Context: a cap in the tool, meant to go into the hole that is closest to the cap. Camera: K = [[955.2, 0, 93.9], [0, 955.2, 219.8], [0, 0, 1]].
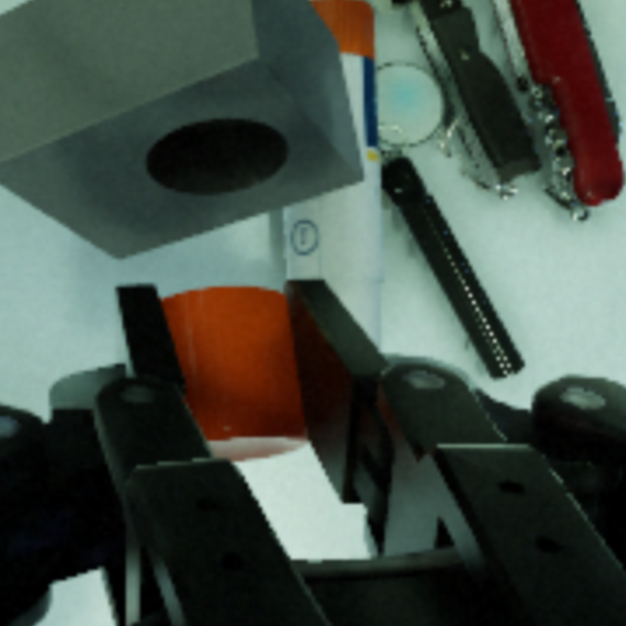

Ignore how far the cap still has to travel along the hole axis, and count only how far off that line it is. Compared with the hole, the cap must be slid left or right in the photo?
Right
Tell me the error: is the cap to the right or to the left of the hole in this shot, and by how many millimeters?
To the left, 3.4 millimeters
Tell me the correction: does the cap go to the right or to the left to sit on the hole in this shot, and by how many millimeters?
To the right, 3.4 millimeters
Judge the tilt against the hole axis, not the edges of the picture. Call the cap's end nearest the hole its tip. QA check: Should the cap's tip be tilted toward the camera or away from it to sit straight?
The tip should be tilted 5° away from the camera.
